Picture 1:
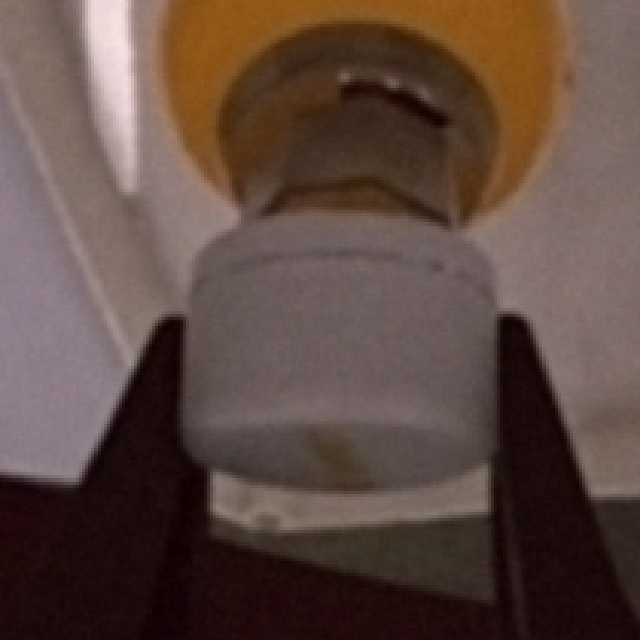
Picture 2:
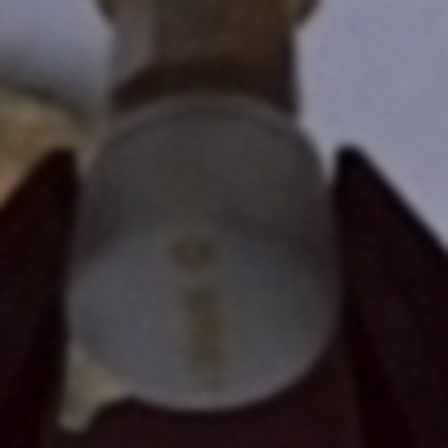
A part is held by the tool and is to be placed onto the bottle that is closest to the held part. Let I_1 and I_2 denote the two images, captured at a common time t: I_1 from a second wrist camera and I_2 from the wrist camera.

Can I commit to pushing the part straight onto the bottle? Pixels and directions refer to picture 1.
No. Tilt the part's back end 2 degrees left and 23 degrees towards the camera, pivoting on its leading end. Move the part 0.6 mm right and 5.7 mm away from the camera. Then guide it straight on.

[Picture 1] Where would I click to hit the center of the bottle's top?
(349, 266)

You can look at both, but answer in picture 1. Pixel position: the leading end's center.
(343, 280)

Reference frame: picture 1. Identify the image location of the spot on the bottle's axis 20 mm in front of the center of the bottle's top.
(340, 398)

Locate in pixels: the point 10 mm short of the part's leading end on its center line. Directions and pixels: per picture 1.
(340, 372)

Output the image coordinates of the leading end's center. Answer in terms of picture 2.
(206, 190)

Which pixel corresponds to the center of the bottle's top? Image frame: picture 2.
(207, 105)

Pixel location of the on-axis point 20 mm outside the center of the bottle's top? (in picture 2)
(205, 265)

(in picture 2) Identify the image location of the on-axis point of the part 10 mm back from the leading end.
(204, 252)

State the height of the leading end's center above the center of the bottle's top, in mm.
8.8

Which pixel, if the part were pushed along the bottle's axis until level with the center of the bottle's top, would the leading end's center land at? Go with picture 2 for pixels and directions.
(207, 126)

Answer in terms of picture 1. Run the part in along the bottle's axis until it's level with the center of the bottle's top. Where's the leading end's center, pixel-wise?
(347, 227)

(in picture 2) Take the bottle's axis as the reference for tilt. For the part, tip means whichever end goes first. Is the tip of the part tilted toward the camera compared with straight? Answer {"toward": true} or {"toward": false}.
{"toward": false}

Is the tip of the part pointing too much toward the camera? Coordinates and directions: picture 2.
No
